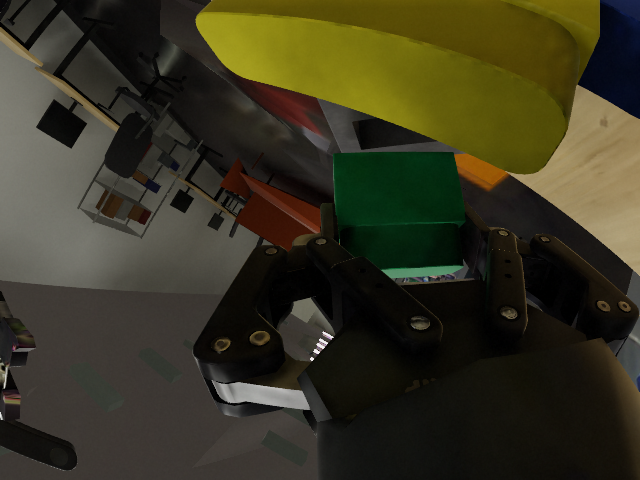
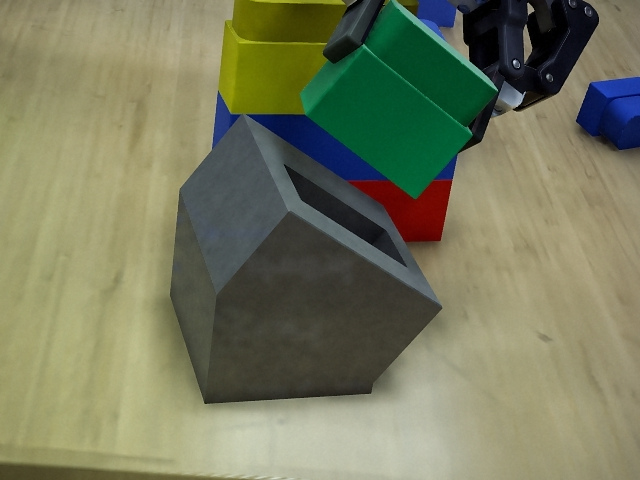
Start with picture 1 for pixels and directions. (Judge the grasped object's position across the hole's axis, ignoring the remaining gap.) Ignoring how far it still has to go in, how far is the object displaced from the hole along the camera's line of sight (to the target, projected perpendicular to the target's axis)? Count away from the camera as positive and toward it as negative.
-8.8 mm
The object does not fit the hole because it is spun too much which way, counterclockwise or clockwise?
clockwise
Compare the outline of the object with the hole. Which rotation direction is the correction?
Counterclockwise
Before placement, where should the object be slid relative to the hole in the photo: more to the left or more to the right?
It should be slid more to the right.
